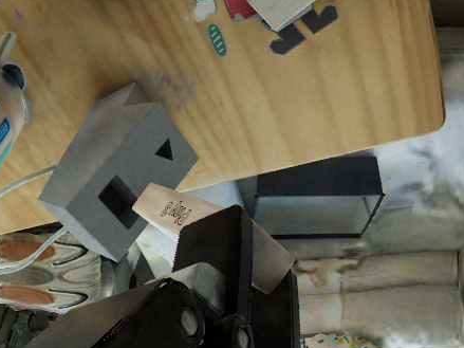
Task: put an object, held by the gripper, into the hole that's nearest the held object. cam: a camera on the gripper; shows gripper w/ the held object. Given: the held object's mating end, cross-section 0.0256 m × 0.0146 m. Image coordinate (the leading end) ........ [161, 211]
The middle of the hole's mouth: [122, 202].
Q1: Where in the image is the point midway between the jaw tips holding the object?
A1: [242, 252]

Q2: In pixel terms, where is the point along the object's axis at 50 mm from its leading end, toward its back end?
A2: [217, 237]

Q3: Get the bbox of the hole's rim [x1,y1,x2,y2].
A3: [97, 173, 146, 230]

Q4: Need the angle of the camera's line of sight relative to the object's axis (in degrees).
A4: 25.4°

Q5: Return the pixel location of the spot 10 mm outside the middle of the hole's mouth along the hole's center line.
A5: [132, 205]

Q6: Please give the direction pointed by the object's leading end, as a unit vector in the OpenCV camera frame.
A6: [-0.46, -0.13, 0.88]

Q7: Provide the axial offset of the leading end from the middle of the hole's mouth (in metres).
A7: 0.0338 m

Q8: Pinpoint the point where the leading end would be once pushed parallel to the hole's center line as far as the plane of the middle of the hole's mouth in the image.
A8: [122, 202]

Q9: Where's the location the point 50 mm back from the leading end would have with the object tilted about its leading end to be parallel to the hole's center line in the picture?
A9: [243, 228]

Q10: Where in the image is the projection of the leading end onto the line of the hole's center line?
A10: [161, 211]

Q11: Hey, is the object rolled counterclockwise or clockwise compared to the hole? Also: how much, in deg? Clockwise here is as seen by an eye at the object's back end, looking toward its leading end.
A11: Counterclockwise, 8.3°

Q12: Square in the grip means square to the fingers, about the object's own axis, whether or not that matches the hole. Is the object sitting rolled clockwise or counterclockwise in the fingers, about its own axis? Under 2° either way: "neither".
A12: Counterclockwise

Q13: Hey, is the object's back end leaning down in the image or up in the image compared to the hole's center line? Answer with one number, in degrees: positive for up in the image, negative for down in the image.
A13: -5.9

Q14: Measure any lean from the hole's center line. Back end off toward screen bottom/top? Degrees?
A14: Toward screen bottom, 5.9°

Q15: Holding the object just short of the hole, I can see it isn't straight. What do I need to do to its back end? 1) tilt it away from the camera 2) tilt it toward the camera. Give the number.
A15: 1

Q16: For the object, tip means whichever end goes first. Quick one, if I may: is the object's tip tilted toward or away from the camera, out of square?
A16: Away
